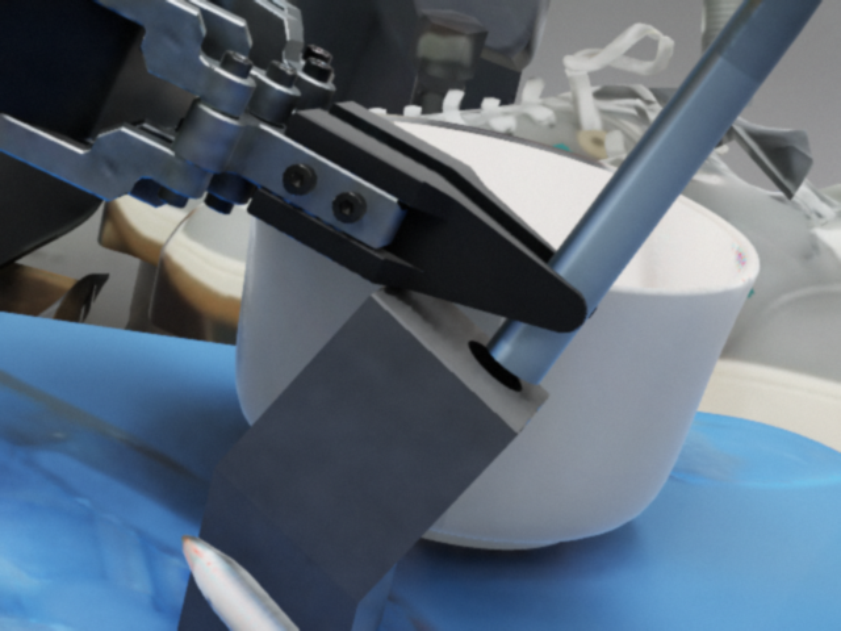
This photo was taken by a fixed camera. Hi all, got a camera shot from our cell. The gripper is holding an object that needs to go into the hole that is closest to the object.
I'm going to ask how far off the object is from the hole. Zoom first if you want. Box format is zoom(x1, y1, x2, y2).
zoom(450, 130, 730, 410)
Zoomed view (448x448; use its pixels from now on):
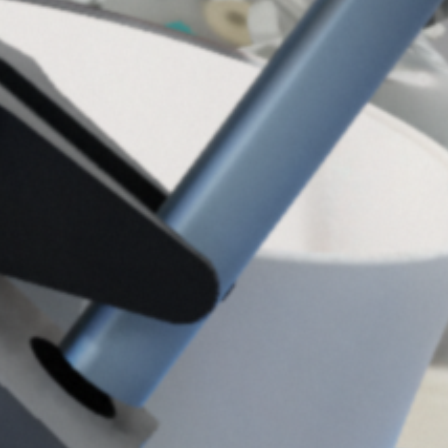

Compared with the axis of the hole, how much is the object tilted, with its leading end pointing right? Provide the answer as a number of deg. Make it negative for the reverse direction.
6
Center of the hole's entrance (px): [73, 377]
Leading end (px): [101, 374]
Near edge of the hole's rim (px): [62, 388]
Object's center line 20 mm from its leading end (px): [206, 233]
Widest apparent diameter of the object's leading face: 103 px
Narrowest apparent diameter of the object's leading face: 25 px
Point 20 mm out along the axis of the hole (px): [192, 249]
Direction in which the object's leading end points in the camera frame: [-0.57, 0.78, 0.25]
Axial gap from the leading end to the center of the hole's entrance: 2.7 mm
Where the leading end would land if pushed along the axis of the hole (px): [85, 391]
